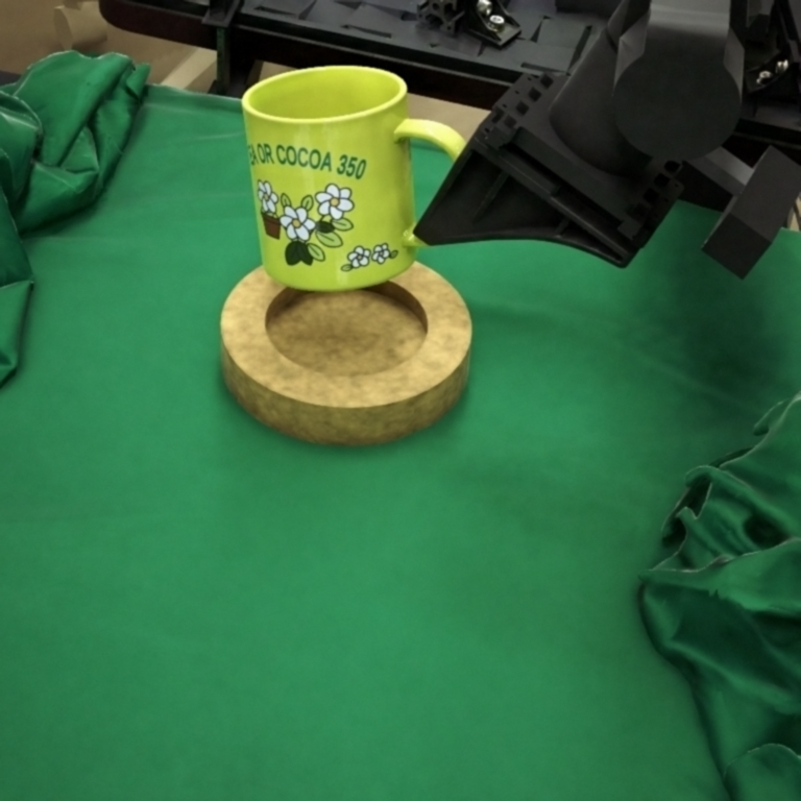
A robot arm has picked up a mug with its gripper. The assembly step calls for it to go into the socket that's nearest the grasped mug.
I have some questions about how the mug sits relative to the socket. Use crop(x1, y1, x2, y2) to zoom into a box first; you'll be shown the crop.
crop(130, 70, 520, 460)
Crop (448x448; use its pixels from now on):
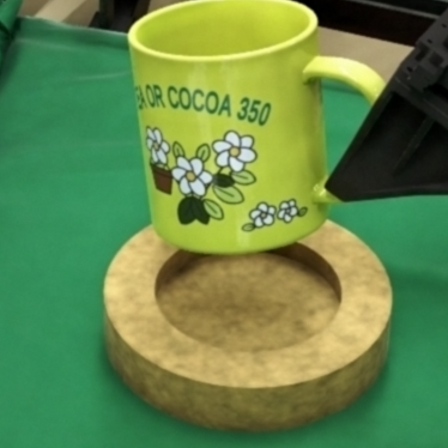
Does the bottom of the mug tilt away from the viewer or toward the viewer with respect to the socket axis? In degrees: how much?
14.8° toward
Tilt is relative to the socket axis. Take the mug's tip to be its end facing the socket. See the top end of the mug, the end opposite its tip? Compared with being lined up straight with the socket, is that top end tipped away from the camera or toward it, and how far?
Away from the camera, 14.8 degrees.
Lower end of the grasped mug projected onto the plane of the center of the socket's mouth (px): [239, 288]
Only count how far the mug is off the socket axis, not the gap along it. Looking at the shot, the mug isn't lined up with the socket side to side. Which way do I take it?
Right
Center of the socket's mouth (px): [248, 290]
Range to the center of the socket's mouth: 120.8 cm
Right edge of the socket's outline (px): [341, 293]
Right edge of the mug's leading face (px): [329, 213]
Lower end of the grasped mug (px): [241, 219]
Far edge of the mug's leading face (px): [245, 185]
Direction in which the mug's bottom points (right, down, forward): [0.08, 0.89, 0.46]
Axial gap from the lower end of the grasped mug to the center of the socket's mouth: 42 mm
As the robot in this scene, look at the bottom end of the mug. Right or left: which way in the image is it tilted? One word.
right
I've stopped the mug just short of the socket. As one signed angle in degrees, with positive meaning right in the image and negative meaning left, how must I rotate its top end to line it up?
6.8°
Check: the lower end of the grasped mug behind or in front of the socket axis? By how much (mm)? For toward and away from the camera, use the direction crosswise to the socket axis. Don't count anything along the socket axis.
1 mm behind
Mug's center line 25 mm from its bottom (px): [236, 170]
